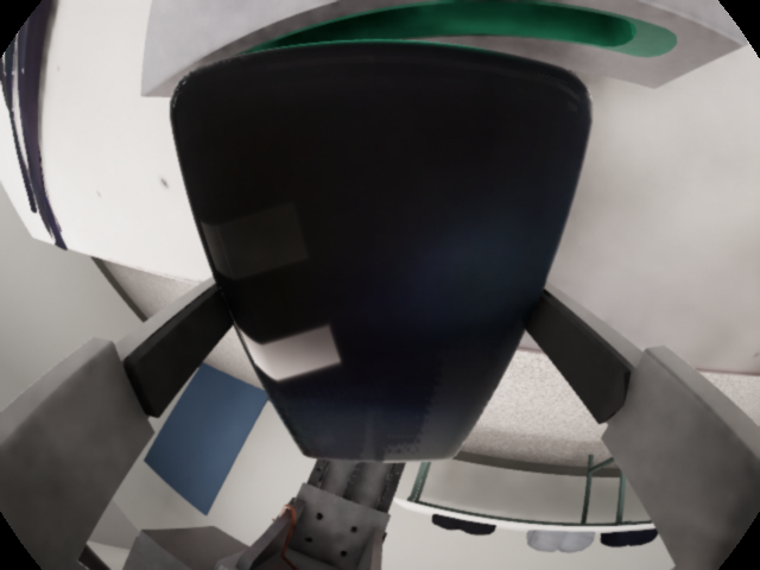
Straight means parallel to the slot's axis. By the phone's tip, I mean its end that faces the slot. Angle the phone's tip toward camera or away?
away
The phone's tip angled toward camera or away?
toward
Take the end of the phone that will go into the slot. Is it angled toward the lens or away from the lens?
Toward the lens
